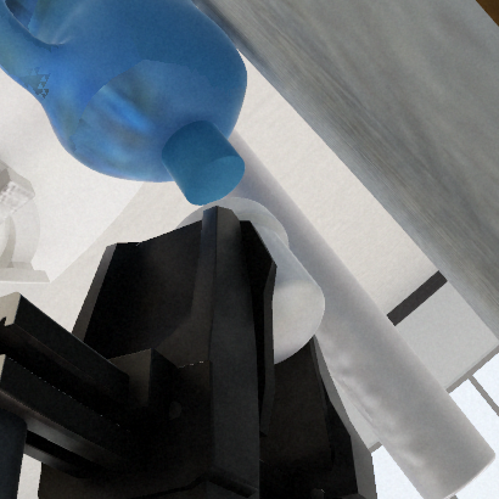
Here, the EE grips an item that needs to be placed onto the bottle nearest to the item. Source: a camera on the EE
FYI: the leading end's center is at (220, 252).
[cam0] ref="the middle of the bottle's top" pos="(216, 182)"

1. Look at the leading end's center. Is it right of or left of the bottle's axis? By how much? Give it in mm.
Left, 8 mm
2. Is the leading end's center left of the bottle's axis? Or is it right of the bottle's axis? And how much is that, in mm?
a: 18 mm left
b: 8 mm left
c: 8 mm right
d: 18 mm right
b
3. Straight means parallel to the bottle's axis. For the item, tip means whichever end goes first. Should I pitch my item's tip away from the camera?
No.
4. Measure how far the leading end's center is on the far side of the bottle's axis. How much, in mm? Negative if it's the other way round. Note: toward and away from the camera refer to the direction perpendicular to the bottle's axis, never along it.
-5
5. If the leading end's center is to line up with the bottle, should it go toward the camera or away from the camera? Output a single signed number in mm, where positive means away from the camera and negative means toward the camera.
5
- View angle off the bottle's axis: 58 degrees
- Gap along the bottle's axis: 17 mm
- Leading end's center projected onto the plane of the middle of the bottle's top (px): (179, 192)
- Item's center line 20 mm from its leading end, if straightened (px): (275, 332)
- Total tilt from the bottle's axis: 21 degrees
